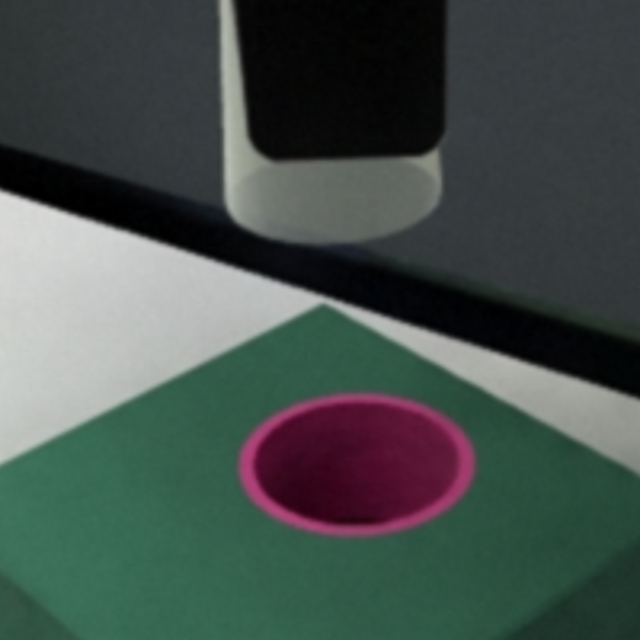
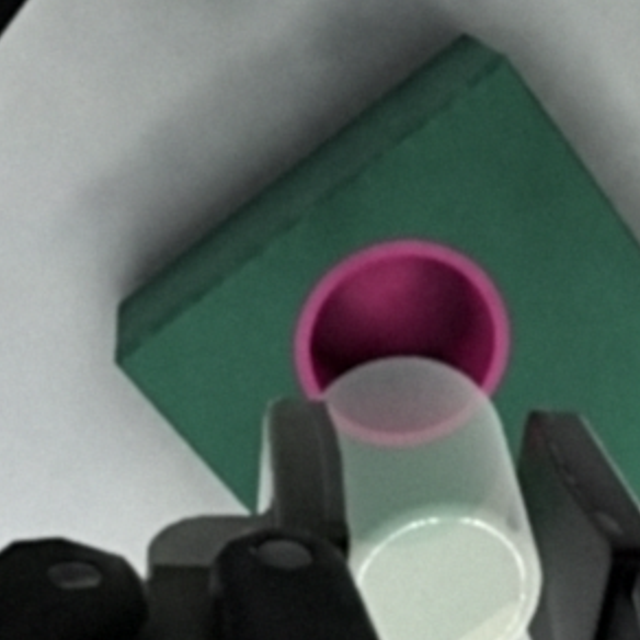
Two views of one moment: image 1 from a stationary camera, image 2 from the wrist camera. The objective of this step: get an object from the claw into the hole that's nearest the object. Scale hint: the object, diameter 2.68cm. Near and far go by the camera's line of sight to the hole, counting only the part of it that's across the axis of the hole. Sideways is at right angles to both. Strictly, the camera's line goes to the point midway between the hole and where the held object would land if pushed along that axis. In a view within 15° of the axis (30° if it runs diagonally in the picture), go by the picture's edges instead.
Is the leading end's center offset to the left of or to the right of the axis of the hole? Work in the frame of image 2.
Left

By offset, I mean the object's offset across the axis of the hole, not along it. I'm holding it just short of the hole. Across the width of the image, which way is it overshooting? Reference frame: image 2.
To the left.

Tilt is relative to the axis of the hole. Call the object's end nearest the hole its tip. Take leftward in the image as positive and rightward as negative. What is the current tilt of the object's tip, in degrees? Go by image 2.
-3°
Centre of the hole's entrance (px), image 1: [356, 460]
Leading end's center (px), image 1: [333, 195]
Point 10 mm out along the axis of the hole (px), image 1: [355, 399]
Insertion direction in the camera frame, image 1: [0.04, 0.72, 0.70]
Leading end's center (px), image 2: [399, 454]
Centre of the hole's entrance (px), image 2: [403, 346]
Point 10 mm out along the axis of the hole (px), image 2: [414, 369]
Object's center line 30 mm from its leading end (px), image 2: [433, 571]
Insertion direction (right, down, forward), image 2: [-0.05, -0.35, 0.94]
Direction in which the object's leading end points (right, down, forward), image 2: [-0.01, -0.37, 0.93]
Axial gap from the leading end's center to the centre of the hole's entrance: 36.0 mm
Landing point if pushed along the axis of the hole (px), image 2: [360, 358]
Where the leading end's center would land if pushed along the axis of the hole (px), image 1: [339, 434]

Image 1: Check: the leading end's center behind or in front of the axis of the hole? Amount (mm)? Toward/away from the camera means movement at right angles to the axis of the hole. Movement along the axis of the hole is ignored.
Behind, 6.4 mm
